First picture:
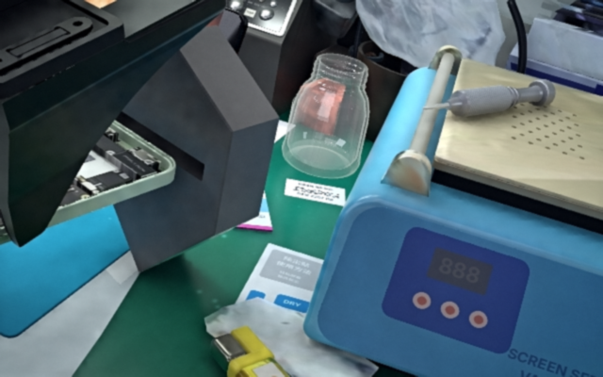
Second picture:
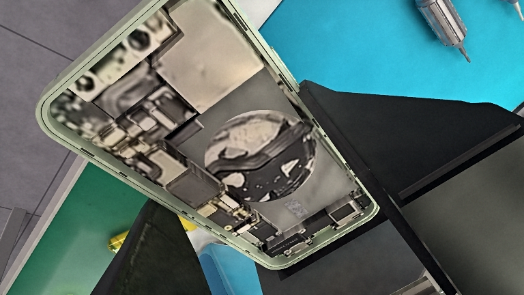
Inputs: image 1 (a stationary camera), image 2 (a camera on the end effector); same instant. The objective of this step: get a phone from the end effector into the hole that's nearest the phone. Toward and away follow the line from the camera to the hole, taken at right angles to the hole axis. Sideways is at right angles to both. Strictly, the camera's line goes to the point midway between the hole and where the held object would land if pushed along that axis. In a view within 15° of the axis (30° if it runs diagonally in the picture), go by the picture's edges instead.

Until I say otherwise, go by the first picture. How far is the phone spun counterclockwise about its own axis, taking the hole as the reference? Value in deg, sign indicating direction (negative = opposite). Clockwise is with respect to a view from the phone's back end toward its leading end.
-1

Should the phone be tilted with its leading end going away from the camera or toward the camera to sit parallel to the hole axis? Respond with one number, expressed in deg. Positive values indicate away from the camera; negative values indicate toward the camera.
-1
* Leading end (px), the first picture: [136, 140]
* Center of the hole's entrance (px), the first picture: [154, 141]
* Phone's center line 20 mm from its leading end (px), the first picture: [103, 150]
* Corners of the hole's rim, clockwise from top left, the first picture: [109, 103], [204, 164], [202, 181], [108, 119]
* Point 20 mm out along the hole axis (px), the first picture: [122, 150]
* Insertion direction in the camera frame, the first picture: [0.63, -0.27, 0.73]
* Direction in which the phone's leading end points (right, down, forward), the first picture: [0.61, -0.27, 0.74]
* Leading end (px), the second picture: [326, 238]
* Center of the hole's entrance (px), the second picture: [330, 244]
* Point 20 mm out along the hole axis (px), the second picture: [315, 229]
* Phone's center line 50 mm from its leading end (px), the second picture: [280, 197]
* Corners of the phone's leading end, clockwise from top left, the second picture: [281, 258], [369, 206], [375, 217], [284, 269]
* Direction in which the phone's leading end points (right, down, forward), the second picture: [0.54, 0.55, 0.63]
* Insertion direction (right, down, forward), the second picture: [0.53, 0.57, 0.63]
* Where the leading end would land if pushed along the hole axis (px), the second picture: [333, 246]
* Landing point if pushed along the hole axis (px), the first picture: [152, 136]
